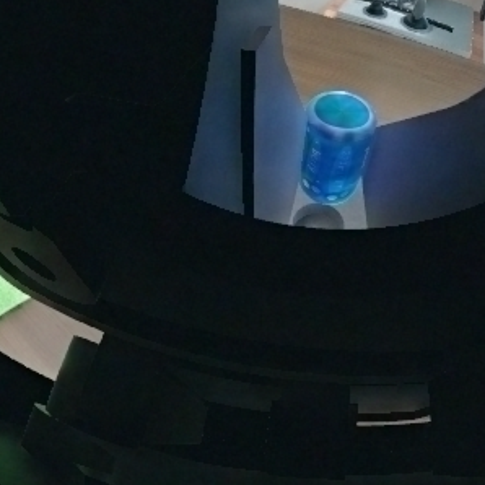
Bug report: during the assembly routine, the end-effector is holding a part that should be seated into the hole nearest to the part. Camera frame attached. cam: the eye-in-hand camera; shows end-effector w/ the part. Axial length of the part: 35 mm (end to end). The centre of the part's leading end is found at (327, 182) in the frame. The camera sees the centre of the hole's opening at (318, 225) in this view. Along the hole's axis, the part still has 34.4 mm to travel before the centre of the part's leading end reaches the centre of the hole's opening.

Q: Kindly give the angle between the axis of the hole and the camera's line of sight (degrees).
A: 27°
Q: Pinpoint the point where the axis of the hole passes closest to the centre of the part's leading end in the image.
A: (326, 183)
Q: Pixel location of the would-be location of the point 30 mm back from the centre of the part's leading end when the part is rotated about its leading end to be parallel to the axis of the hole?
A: (337, 127)
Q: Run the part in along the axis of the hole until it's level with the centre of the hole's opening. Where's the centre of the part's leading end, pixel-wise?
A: (319, 224)
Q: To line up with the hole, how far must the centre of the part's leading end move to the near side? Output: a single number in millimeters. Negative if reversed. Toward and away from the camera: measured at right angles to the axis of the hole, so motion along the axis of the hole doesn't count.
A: 0.4
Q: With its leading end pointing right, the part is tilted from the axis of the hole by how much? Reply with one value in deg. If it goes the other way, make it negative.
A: -1
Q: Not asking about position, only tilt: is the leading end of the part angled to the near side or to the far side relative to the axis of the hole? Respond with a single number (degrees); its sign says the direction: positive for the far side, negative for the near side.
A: -4
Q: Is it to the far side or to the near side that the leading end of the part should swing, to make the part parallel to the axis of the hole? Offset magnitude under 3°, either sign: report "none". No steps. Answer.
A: far side
